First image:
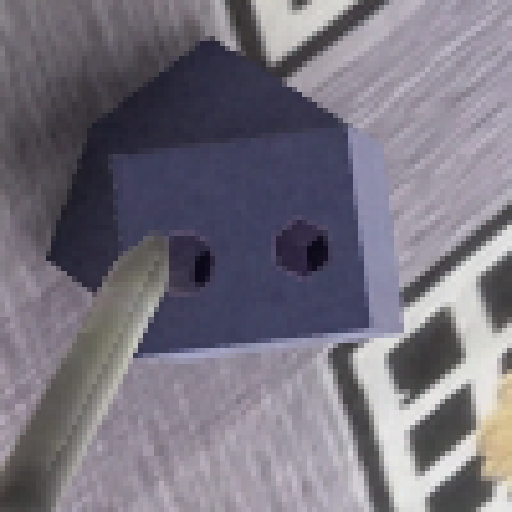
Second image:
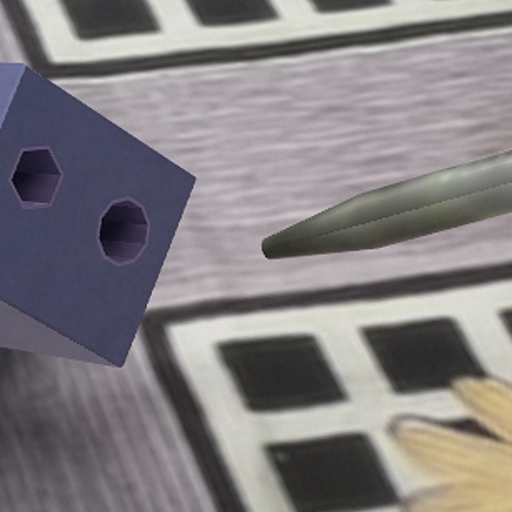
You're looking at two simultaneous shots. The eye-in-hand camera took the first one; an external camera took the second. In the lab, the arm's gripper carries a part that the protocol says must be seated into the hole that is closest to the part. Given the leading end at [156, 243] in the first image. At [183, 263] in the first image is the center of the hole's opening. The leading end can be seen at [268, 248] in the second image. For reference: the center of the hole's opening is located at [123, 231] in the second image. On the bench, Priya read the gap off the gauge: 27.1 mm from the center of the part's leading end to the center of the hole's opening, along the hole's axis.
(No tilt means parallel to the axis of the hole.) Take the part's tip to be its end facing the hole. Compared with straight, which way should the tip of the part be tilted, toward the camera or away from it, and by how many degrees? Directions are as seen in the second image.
Away from the camera, 4°
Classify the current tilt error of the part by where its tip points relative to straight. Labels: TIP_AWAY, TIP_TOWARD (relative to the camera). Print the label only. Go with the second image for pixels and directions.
TIP_TOWARD
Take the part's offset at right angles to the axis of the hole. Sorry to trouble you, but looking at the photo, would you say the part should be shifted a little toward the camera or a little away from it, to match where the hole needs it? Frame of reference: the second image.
away
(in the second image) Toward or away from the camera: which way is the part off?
Toward the camera
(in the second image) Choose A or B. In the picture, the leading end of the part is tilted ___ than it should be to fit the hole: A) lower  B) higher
A
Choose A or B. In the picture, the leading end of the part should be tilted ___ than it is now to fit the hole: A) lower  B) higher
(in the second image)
B
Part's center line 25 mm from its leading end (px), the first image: [127, 301]
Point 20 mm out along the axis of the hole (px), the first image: [151, 257]
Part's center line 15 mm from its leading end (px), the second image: [375, 219]
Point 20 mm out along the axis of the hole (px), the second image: [239, 244]
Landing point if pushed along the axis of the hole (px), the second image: [107, 231]
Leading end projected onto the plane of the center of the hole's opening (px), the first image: [200, 253]
